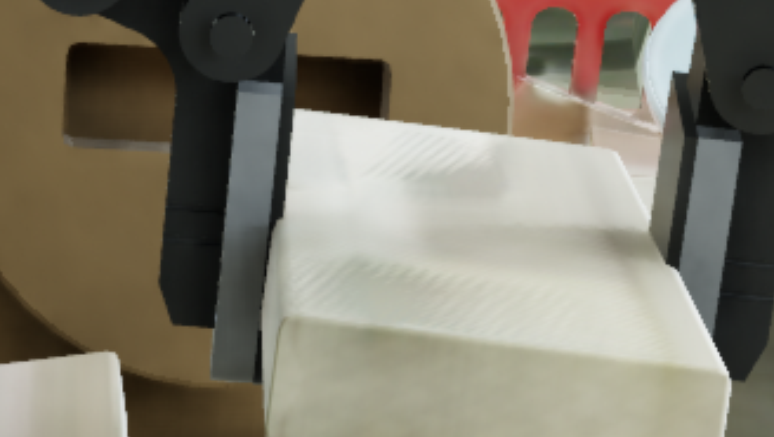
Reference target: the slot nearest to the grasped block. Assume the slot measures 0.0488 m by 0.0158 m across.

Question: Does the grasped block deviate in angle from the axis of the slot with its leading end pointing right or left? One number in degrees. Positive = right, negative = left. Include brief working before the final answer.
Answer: Leading end at [438, 179]
50 mm back along its center line: [455, 244]
If it were straight, that would be at [473, 221]
The difference has a component of 18.2 px left
At about 8.14 px/mm, that's 18.2 / 8.14 = 2.2 mm
Its tail end leans asin(2.2 / 50) = 3° that way, so its leading end points right
So: 3

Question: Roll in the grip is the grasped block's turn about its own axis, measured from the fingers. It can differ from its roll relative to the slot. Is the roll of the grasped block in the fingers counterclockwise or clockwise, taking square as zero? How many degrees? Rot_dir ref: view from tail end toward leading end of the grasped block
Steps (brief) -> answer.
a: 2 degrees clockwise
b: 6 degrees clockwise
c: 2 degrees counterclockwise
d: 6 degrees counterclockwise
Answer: Across its leading end, its midline runs from [262, 156] to [613, 201]
Square in the fingers, that would run from [261, 161] to [614, 196]
So it's rolled about 2° clockwise
So: a

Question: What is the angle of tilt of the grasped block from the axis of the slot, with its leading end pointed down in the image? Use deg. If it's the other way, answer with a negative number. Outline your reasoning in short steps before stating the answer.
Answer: Leading end at [438, 179]
50 mm back along its center line: [455, 244]
If it were straight, that would be at [473, 221]
The difference has a component of 23.1 px down in the image
At about 8.12 px/mm, that's 23.1 / 8.12 = 2.8 mm
Its tail end leans asin(2.8 / 50) = 3° that way, so its leading end points up in the image
So: -3

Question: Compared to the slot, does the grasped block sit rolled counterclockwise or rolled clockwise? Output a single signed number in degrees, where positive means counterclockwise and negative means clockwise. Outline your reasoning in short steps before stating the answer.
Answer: Across its leading end, its midline runs from [262, 156] to [613, 201]
Matched to the slot, that would run from [261, 168] to [614, 190]
So it's rolled about 4° clockwise
So: -4

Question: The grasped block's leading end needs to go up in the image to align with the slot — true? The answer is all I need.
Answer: Yes

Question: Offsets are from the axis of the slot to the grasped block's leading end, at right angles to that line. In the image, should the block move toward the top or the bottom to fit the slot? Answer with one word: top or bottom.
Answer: top

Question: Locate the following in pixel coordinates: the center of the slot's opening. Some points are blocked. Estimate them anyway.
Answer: [227, 103]

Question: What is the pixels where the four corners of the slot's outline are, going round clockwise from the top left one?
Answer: [67, 41], [392, 60], [385, 165], [61, 146]

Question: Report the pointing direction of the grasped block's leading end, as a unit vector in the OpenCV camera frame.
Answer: [0.01, -0.17, 0.99]

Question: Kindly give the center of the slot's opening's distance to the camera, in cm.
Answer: 72.1 cm

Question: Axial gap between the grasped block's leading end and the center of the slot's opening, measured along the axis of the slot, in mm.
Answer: Hard to tell when looking along the axis: roughly 21 to 94 mm. A look from the side would help.

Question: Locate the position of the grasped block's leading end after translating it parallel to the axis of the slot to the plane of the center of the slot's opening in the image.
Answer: [389, 120]
